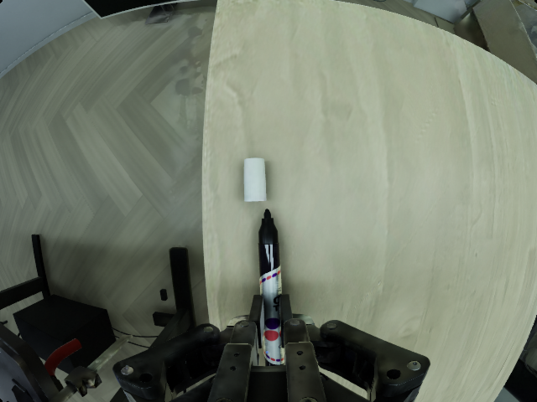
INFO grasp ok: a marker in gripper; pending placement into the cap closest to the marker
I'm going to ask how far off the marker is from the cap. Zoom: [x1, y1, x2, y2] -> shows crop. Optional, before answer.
[210, 180, 310, 280]
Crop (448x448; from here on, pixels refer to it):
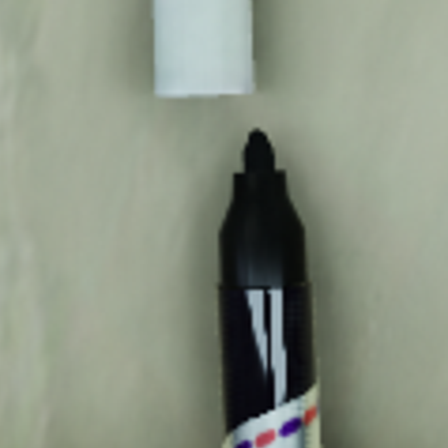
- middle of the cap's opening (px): x=204, y=93
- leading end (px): x=257, y=128
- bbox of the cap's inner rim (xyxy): [156, 91, 252, 95]
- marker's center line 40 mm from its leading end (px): x=269, y=391
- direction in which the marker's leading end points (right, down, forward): [-0.05, -1.00, 0.07]
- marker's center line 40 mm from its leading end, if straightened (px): x=264, y=384
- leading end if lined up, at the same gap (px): x=205, y=131
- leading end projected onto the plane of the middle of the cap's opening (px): x=256, y=91

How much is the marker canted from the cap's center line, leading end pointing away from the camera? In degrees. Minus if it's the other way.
5

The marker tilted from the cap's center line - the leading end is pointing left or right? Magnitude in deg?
left, 1°
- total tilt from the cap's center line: 5°
